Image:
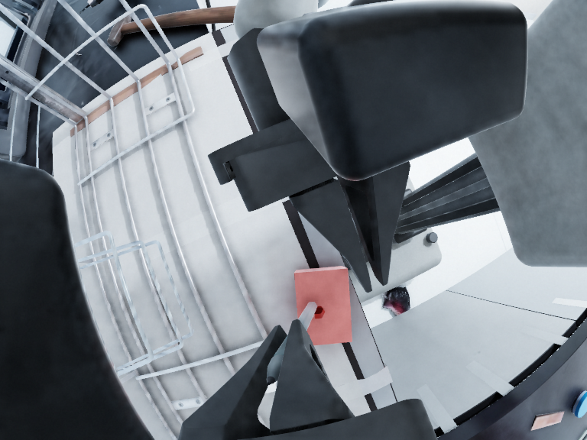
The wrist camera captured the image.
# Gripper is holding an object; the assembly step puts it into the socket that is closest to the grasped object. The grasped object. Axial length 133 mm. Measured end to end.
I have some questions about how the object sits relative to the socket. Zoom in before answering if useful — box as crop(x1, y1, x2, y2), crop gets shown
crop(250, 250, 350, 350)
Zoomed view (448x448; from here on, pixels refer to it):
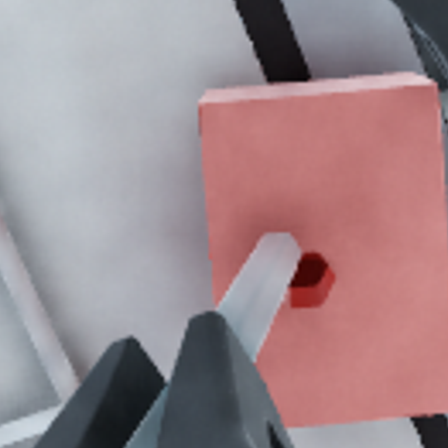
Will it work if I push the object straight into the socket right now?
Not yet. Tilt the object's rear end 7 degrees right, pivoting on its leading end. Shift the object 5 mm right and 6 mm toward the bottom of the picture. Then slide it straight in.
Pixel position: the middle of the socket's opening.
(304, 280)
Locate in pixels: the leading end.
(278, 253)
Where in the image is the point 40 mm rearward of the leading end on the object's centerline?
(248, 308)
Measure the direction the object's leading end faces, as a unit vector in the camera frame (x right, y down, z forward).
[0.18, 0.10, 0.98]
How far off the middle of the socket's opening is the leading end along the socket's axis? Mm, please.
Hard to tell from nearly end-on: about 1 to 25 mm. A side view would help.
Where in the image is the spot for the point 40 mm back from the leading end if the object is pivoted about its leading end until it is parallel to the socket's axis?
(282, 306)
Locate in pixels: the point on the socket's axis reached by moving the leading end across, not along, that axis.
(305, 285)
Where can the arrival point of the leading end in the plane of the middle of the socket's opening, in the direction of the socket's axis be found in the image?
(277, 248)
